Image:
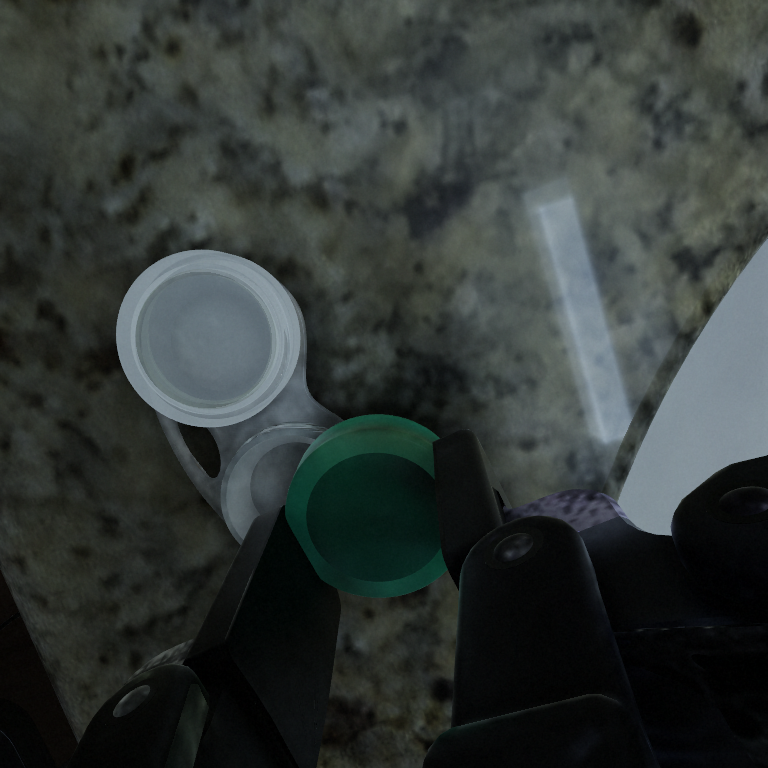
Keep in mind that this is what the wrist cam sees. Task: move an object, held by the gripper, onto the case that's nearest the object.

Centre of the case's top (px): [292, 500]
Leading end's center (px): [379, 495]
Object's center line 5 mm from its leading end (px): [378, 507]
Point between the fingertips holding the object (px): [388, 525]
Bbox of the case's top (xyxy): [219, 429, 365, 568]
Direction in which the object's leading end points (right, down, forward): [0.03, -0.26, 0.97]
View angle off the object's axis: 26°
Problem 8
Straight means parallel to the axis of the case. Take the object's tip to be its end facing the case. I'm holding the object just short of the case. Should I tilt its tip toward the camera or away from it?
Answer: Away from the camera.
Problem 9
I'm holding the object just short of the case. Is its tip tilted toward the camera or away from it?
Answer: Toward the camera.
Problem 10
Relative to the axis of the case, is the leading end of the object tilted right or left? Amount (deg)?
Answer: 0°
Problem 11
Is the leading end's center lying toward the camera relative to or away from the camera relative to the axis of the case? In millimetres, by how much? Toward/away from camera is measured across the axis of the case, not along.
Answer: Toward, 5.3 mm
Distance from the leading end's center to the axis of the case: 16.1 mm
